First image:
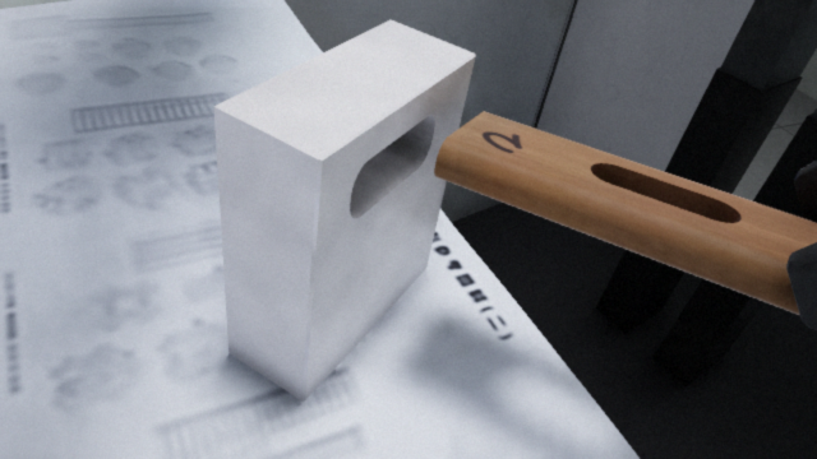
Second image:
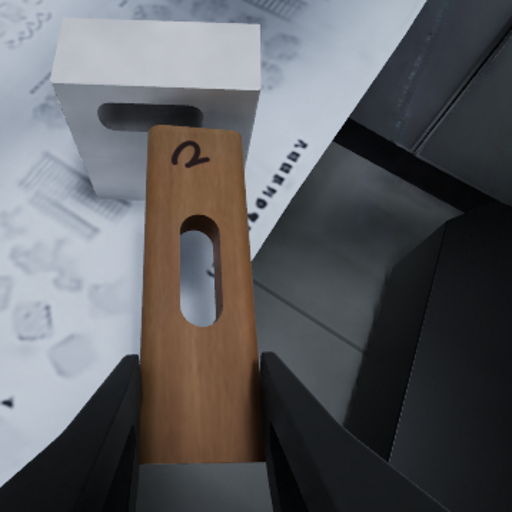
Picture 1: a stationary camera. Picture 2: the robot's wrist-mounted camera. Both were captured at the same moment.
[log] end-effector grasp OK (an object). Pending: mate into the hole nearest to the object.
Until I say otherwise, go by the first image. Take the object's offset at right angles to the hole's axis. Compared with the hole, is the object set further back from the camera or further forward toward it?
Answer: Further back
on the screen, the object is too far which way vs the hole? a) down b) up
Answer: b
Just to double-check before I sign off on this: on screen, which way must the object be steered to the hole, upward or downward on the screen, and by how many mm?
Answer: Downward, 10.9 mm
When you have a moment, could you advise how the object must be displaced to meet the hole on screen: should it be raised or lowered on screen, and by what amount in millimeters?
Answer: Lowered, 10.9 mm
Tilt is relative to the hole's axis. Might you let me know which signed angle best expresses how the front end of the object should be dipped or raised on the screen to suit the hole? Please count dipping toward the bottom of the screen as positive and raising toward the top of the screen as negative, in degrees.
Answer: -5°
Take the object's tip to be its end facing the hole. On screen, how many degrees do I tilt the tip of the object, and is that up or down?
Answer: 5°, up
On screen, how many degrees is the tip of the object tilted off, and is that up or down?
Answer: 5°, down
